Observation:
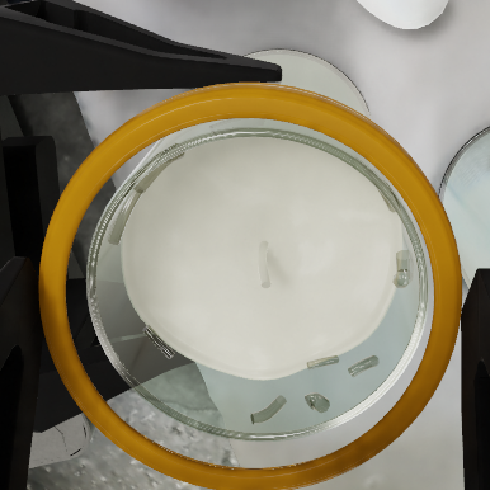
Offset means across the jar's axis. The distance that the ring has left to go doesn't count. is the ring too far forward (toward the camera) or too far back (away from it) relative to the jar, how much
too far forward, 7 mm

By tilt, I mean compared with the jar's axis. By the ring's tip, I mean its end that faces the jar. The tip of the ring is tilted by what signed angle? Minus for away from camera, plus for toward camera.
-7°

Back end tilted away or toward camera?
toward

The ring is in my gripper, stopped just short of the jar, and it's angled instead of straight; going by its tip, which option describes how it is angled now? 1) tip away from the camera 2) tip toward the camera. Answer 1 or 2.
1

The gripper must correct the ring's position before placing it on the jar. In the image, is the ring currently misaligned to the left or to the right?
To the left

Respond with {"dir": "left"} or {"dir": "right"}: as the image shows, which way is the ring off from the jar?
{"dir": "left"}
